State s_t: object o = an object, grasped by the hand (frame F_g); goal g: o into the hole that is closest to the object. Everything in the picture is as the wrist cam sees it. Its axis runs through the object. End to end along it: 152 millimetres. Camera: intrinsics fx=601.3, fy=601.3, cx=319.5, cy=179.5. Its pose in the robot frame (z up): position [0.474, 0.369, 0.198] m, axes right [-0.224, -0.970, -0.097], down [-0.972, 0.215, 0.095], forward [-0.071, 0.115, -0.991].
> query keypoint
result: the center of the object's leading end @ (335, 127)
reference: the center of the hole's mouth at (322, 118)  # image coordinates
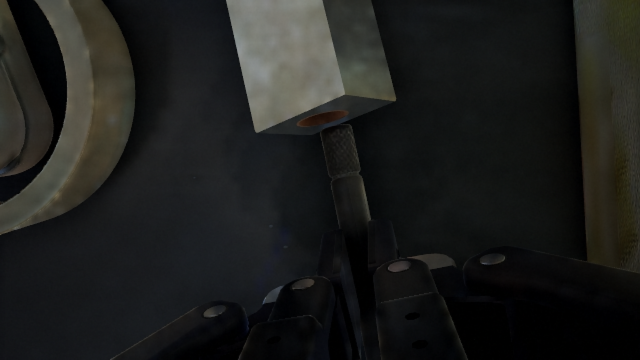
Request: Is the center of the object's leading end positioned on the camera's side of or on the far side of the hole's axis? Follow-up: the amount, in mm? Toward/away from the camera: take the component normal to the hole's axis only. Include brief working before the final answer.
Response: Leading end at (335, 127), hole at (322, 118)
Gap along the axis ≈ 1.3 mm
Pushed straight in, it lands at (334, 122)
Its miss has a component of 6.6 px away from the camera
Scale that way ≈ 0.8 px/mm
Offset = 6.6 / 0.8 = 8.2 mm
Answer: 8.2 mm to the far side
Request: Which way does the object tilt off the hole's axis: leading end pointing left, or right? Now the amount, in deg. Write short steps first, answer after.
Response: Leading end at (335, 127)
50 mm back along its center line: (371, 301)
If it were straight, that would be at (377, 301)
The difference has a component of 5.8 px left
At about 3.62 px/mm, that's 5.8 / 3.62 = 1.6 mm
Its tail end leans asin(1.6 / 50) = 2° that way, so its leading end points right
Answer: 2 degrees right
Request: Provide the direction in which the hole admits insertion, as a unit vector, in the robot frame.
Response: [0.98, 0.03, -0.20]
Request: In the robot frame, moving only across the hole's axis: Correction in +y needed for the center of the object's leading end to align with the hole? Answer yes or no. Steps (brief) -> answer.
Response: Move right ≈ -2.9 mm, along [0.01, -1.00, -0.08]
Move away from the camera ≈ -8.3 mm, along [-0.20, 0.08, -0.98]
y: -2.9 × -1.0 + -8.3 × 0.08 = 2.2 mm
Answer: yes
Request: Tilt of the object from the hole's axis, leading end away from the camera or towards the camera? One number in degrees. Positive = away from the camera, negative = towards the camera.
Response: -4
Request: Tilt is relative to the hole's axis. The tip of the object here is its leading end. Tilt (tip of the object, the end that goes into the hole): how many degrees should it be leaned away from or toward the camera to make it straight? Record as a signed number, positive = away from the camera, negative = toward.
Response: 4°
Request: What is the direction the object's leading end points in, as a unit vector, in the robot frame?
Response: [0.99, -0.01, -0.14]
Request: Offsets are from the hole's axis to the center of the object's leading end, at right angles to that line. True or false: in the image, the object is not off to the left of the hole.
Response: True
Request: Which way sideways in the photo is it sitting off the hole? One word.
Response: right
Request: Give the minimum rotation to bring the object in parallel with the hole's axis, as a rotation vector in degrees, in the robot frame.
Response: [0, 3, 2]
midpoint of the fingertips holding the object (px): (363, 258)
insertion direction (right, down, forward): [-0.23, -0.97, 0.13]
